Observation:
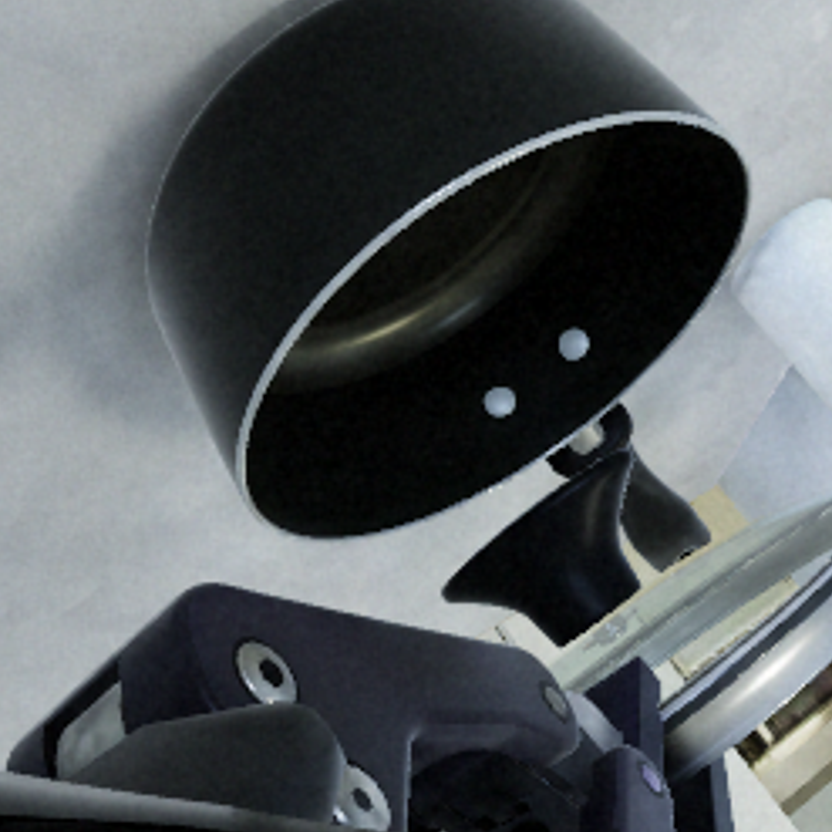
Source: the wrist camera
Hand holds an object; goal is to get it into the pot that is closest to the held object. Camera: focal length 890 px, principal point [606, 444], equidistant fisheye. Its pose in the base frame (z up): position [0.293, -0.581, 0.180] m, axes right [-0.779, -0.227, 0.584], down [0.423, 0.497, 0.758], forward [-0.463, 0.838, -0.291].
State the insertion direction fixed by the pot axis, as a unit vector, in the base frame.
[0.00, 0.00, -1.00]
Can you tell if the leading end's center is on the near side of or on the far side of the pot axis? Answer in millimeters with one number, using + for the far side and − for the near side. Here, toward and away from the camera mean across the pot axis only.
+1
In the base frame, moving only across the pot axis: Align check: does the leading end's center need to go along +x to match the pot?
no
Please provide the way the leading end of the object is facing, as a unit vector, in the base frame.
[0.08, -0.16, -0.98]
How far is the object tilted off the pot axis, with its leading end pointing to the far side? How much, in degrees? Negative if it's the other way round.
-10
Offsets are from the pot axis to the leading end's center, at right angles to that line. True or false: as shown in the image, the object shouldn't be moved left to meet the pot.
True
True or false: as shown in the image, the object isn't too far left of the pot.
False
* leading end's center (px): [523, 514]
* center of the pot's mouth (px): [518, 360]
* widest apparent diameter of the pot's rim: 596 px
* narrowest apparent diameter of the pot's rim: 267 px
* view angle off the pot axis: 65°
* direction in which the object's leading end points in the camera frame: [-0.60, -0.79, 0.12]
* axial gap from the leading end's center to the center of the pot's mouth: 35 mm
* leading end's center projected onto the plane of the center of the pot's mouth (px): [450, 411]
